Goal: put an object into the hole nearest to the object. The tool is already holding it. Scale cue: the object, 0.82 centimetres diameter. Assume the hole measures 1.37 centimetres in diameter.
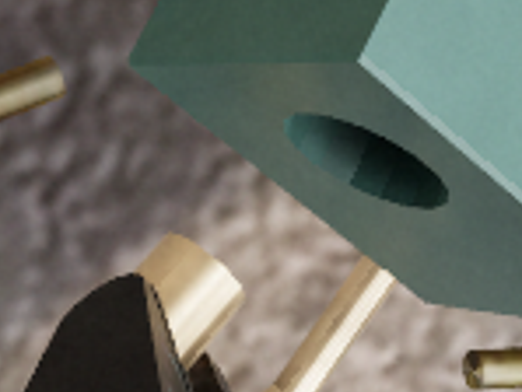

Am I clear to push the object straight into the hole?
Not yet. Swing the object's back end 12° right and 2° to the far side, pivoting on its leading end. Move the object 7 mm right and 9 mm to the near side. Then guide it straight in.
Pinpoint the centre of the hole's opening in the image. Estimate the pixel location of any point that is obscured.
(364, 161)
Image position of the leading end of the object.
(204, 268)
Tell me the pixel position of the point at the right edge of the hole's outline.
(447, 203)
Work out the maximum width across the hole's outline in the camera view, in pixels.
183
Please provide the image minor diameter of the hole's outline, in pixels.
59
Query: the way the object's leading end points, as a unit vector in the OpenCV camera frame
[0.65, -0.69, 0.30]
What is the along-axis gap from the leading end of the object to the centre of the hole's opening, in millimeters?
11
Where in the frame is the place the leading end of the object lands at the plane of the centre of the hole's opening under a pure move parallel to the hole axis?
(264, 152)
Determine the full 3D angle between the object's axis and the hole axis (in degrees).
12
